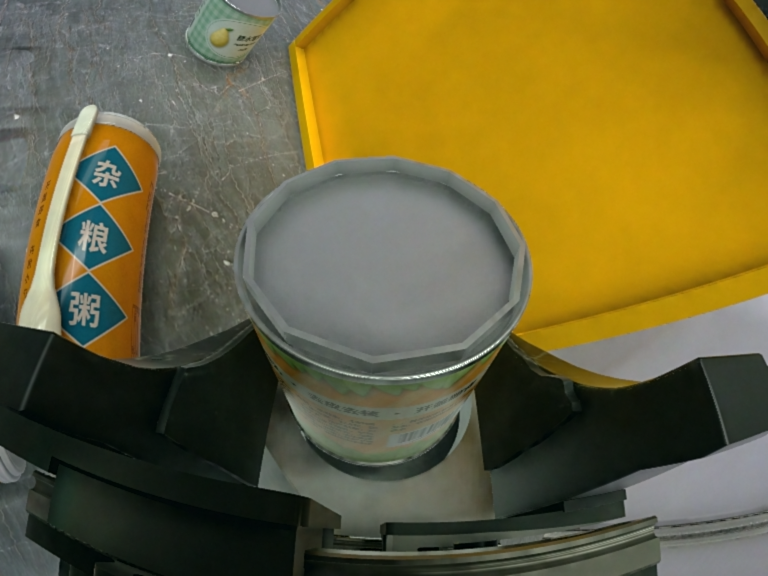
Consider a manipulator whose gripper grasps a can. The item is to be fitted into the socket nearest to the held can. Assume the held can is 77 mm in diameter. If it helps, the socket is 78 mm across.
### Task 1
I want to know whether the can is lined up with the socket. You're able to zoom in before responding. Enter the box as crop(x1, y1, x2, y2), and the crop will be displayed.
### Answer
crop(160, 120, 550, 510)
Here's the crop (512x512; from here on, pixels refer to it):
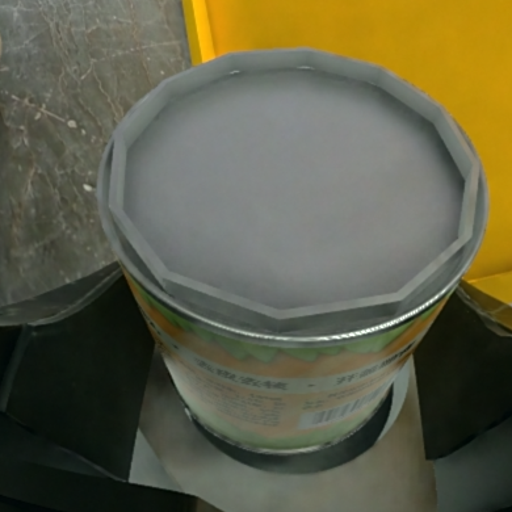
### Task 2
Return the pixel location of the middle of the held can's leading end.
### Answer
[282, 339]
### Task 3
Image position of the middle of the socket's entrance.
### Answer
[293, 356]
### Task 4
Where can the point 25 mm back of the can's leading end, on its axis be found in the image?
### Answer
[284, 303]
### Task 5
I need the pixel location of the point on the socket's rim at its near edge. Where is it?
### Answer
[281, 473]
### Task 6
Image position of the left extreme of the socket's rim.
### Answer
[176, 342]
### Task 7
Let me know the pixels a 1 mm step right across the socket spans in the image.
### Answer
3.1
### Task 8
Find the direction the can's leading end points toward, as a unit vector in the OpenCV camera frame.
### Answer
[-0.05, 0.62, 0.78]
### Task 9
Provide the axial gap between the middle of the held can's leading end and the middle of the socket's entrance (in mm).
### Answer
2.8
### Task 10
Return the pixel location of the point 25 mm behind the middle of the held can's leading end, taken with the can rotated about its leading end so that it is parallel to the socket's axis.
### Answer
[284, 302]
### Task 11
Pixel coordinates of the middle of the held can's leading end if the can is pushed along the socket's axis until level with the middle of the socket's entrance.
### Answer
[281, 342]
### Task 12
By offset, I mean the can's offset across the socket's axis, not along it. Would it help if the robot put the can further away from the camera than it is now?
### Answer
No
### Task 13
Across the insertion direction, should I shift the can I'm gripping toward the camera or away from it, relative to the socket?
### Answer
I should shift it toward the camera.
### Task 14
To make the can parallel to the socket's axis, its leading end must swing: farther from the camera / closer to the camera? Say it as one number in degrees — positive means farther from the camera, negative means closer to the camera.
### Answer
-0.1
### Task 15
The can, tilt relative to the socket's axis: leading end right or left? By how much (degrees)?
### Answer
0.0°
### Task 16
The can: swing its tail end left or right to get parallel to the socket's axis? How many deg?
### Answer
0.0°
